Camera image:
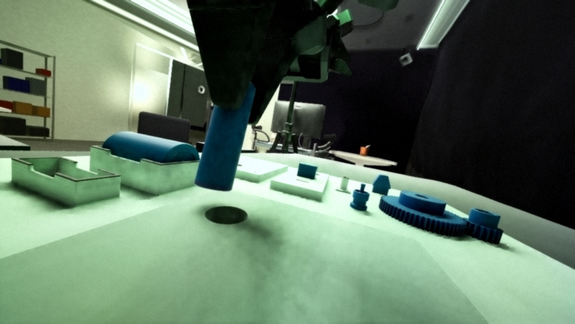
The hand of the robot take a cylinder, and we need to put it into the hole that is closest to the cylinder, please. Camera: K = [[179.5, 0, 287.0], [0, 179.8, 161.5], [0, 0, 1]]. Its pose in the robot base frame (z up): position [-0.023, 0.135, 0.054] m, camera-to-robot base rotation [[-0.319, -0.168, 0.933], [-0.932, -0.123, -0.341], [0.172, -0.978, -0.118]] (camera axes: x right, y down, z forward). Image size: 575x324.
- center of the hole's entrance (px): (227, 214)
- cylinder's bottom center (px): (213, 187)
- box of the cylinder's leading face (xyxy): [193, 183, 231, 191]
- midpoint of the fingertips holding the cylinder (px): (236, 117)
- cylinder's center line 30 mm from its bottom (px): (229, 123)
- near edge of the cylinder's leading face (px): (212, 190)
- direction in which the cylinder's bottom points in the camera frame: [-0.22, 0.97, -0.08]
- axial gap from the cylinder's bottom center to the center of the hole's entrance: 0.81 cm
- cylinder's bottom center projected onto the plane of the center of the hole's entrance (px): (211, 204)

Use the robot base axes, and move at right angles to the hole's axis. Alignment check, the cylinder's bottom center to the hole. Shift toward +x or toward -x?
-x

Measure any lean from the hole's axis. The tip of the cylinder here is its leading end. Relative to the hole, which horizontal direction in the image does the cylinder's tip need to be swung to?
Right

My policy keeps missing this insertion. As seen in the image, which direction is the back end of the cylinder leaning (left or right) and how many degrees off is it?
Right, 6 degrees

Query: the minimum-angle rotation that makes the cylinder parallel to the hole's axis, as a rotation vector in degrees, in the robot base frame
[-6, -10, 0]

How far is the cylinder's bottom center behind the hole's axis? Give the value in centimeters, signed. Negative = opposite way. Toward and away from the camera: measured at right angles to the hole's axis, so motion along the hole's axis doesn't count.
+0.92

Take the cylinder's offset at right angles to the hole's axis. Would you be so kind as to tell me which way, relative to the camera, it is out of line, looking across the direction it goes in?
Away from the camera

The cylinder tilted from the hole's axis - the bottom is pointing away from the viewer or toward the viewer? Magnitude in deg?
toward, 10°

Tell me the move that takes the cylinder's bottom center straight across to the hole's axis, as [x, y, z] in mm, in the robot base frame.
[-9.3, -6.8, 0.0]

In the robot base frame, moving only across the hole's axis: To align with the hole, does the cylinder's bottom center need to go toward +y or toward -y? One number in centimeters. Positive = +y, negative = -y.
-0.68
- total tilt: 12°
